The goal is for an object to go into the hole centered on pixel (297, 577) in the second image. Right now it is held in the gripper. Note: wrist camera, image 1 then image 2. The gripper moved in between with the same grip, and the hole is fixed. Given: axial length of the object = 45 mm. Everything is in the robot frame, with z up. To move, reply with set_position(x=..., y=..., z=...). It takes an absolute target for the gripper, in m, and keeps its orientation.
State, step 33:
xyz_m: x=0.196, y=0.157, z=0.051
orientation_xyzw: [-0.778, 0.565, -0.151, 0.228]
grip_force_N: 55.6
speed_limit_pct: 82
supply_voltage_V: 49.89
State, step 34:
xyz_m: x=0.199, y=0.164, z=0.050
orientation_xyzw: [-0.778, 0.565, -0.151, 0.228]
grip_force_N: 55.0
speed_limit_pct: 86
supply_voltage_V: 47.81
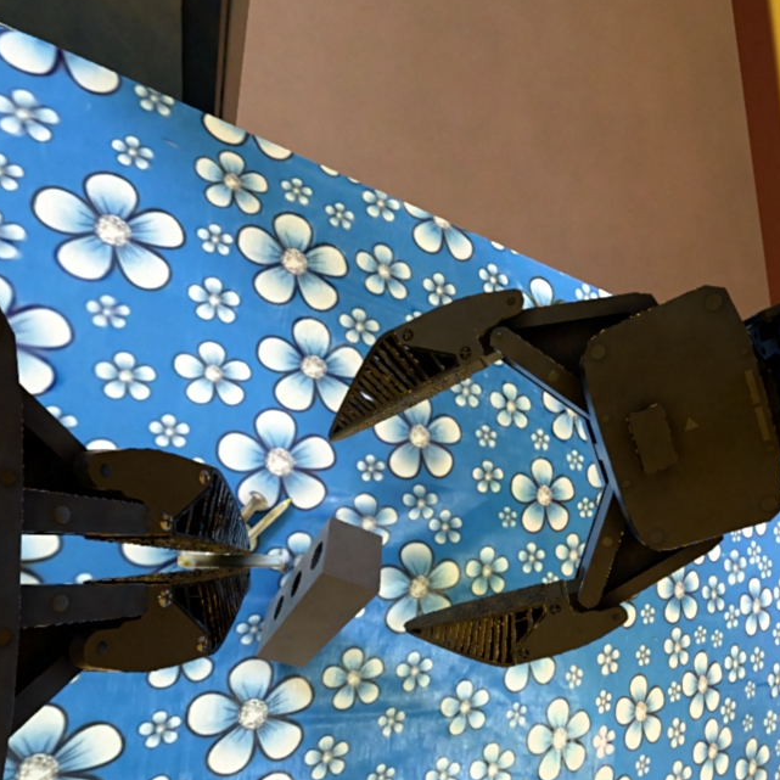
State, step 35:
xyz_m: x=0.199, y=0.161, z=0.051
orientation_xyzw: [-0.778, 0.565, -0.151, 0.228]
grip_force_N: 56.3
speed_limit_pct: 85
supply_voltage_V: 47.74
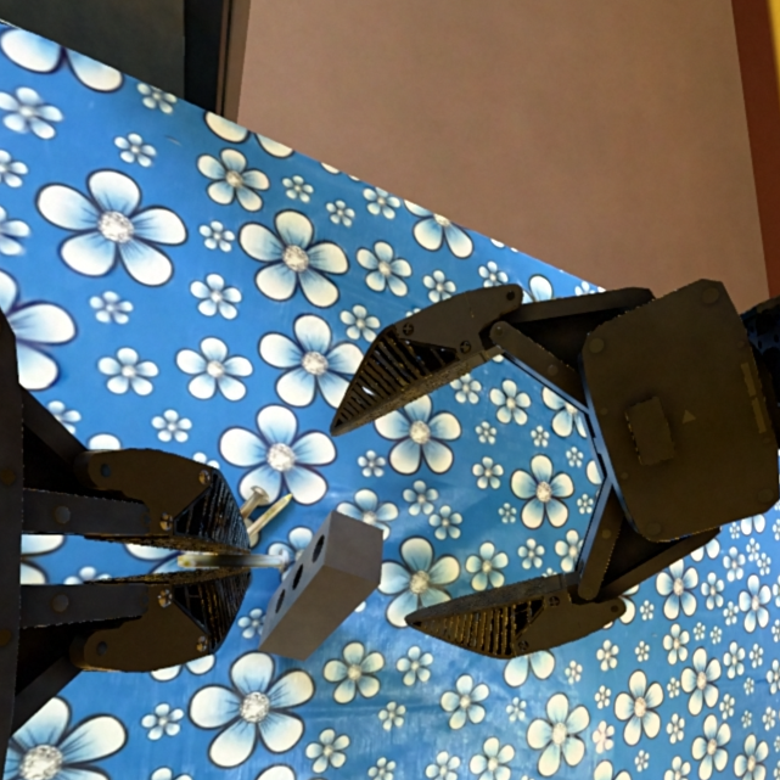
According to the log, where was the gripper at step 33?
x=0.196, y=0.157, z=0.051
